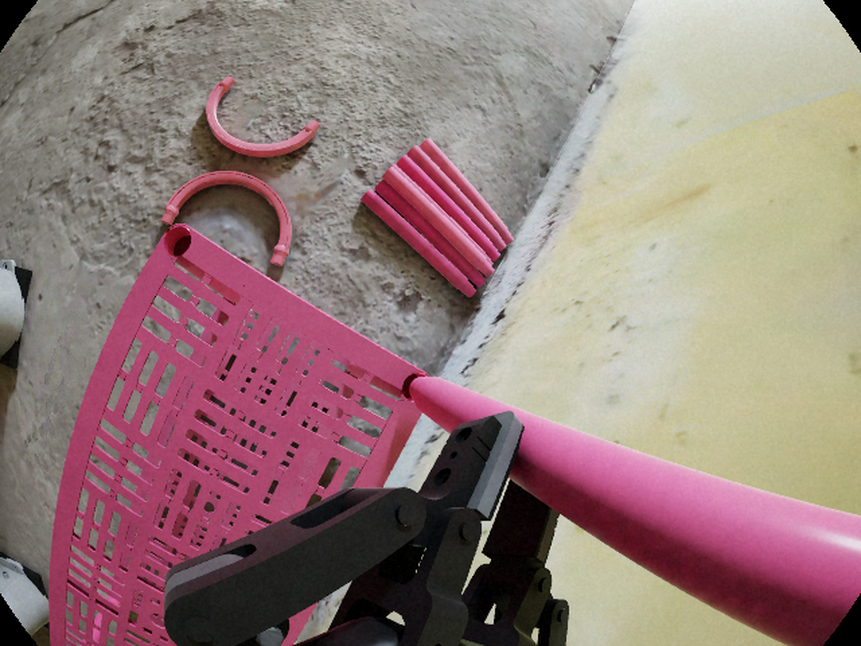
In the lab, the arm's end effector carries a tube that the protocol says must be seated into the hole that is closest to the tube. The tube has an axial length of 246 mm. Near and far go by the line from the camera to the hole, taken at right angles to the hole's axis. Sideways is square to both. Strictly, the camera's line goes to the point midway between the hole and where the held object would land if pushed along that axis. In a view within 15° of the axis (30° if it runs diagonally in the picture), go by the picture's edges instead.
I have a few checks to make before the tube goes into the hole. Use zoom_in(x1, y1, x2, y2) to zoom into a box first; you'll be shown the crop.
zoom_in(360, 310, 500, 450)
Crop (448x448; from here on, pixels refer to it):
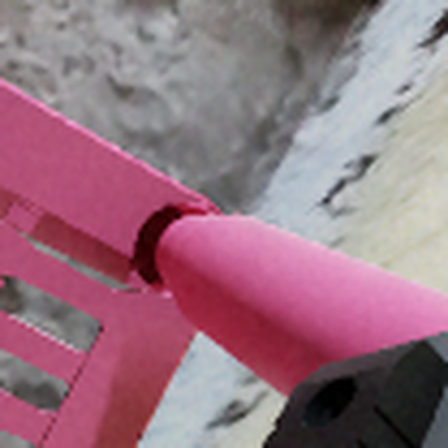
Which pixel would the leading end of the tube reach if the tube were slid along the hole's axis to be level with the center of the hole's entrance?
(182, 251)
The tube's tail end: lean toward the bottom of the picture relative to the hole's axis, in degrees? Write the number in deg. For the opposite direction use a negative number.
+4
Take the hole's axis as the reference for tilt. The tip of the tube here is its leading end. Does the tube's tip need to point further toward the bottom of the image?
Yes
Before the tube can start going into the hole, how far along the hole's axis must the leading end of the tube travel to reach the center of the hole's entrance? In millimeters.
Hard to tell at this size: roughly 0 to 20 mm. A closer look would settle it.
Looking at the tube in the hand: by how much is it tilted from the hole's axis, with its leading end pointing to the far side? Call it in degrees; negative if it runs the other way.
+2
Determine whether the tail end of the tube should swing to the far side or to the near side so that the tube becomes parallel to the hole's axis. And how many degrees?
far side, 2°
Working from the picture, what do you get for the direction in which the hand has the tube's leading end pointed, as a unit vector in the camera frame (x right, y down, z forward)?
[-0.31, 0.01, 0.95]
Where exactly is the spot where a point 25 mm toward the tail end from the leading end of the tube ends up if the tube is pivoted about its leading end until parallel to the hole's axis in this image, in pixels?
(240, 270)
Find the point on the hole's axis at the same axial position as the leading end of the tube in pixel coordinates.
(193, 254)
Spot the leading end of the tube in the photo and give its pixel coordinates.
(196, 255)
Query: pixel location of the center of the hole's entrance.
(179, 250)
